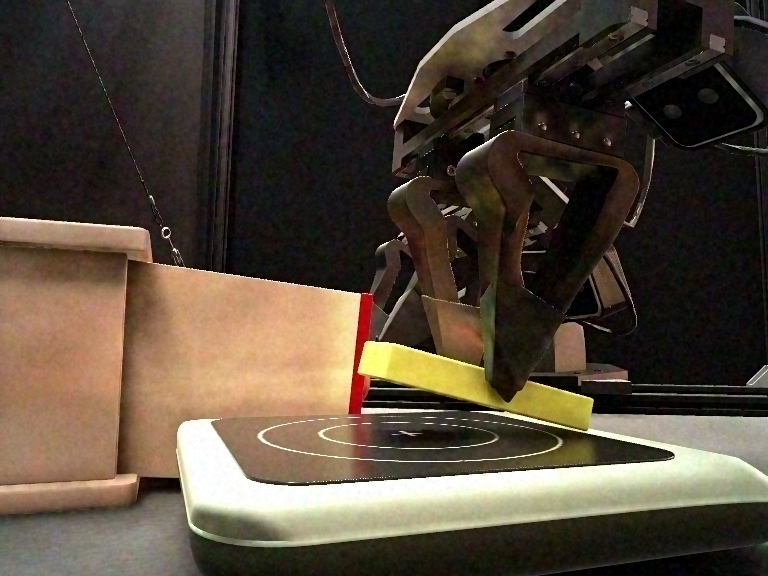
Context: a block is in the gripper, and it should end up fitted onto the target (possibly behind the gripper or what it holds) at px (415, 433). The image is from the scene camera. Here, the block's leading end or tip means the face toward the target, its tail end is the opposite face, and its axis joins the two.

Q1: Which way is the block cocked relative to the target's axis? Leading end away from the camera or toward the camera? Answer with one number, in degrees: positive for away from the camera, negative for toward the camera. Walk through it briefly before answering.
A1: If it were straight, the block would be seen about 85° from end-on
It's seen about 90° from end-on
Its tail end leans 90 - 85 = 5° away from the camera, so its leading end points toward the camera
Answer: -5
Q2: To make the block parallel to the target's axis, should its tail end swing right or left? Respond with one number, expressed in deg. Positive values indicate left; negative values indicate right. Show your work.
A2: Leading end at [472, 403]
10 mm back along its center line: [479, 374]
If it were straight, that would be at [472, 373]
The difference has a component of 6.5 px right
At about 2.91 px/mm, that's 6.5 / 2.91 = 2.2 mm
Its tail end leans asin(2.2 / 10) = 13° that way, so its leading end points left
Answer: +13
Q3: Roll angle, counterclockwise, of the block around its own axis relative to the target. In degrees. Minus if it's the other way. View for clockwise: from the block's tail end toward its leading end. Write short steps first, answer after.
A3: Across its leading end, its midline runs from [368, 376] to [565, 426]
Matched to the target, that would run from [368, 376] to [565, 426]
So it's rolled about 0°
Answer: 0
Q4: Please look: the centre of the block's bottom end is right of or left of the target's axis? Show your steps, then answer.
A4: Leading end at [472, 403], target at [415, 433]
Gap along the axis ≈ 10.7 mm
Pushed straight on, it lands at [473, 434]
Its miss has a component of 57.7 px right
Scale that way ≈ 2.92 px/mm
Offset = 57.7 / 2.92 = 19.8 mm
Answer: right
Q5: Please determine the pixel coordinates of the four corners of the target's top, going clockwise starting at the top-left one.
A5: [185, 417], [496, 408], [750, 456], [213, 494]
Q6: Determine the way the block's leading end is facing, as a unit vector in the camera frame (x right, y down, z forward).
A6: [-0.24, 0.96, -0.15]
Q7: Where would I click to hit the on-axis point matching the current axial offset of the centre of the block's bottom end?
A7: [415, 402]
